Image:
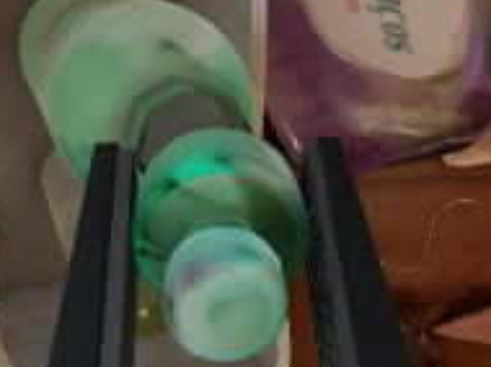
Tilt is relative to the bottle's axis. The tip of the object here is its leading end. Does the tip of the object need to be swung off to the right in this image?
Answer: No.

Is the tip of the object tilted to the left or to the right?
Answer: The tip is tilted to the right.

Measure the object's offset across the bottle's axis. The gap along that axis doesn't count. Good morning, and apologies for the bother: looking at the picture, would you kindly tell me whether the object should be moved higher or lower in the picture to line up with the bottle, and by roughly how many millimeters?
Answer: Higher, by 8.6 mm

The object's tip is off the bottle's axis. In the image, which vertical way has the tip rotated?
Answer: Up
